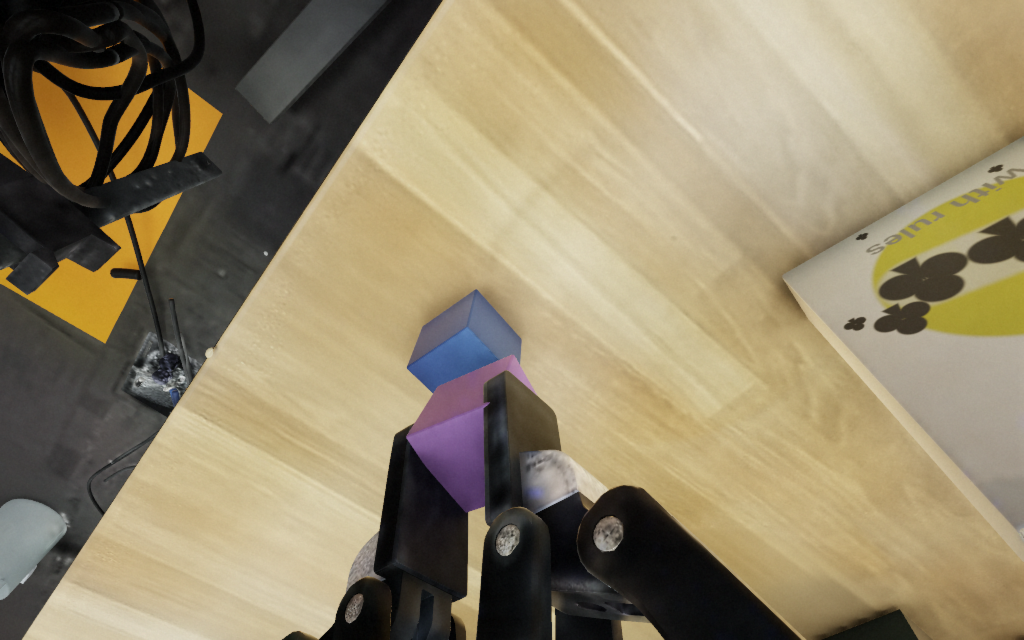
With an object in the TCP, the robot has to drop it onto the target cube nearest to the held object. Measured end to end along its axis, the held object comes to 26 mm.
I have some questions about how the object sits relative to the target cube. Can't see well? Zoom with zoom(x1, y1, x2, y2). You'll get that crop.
zoom(310, 300, 620, 610)
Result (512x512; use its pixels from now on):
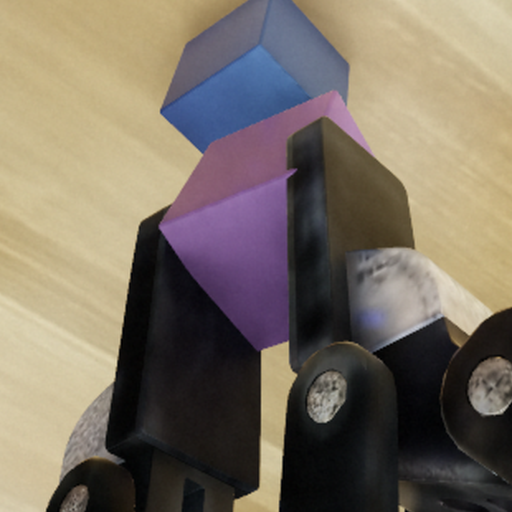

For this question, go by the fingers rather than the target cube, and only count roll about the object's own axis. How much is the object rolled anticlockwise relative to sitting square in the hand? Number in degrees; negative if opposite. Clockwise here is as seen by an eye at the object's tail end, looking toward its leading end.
-8

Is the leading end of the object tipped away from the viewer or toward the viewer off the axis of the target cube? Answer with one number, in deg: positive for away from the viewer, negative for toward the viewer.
7

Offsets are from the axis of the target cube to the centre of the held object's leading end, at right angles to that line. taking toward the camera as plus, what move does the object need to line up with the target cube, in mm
-3.0 mm

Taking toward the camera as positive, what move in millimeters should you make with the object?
-3.0 mm

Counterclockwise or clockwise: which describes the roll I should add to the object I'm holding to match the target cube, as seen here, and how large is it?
Counterclockwise, 8°.

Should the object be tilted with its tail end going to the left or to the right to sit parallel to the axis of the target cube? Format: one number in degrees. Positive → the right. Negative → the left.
8

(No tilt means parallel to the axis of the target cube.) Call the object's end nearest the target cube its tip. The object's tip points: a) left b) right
b

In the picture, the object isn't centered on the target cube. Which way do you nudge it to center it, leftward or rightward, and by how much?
Leftward, 11.4 mm

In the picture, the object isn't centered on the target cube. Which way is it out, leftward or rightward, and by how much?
Rightward, 11.4 mm

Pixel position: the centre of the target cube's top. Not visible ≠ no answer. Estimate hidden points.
[252, 125]

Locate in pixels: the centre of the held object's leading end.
[307, 176]

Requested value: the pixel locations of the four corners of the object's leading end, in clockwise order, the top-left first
[209, 142], [336, 87], [407, 211], [281, 256]

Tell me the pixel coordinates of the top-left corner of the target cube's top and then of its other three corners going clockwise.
[156, 112], [260, 43], [348, 137], [245, 198]

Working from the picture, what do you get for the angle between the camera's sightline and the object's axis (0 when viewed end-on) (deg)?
33

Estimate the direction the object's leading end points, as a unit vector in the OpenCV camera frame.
[0.17, -0.37, 0.91]

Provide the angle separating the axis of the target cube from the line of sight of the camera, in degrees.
37

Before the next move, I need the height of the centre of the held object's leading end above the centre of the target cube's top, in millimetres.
15.6

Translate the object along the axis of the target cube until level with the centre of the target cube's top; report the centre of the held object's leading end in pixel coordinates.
[314, 122]
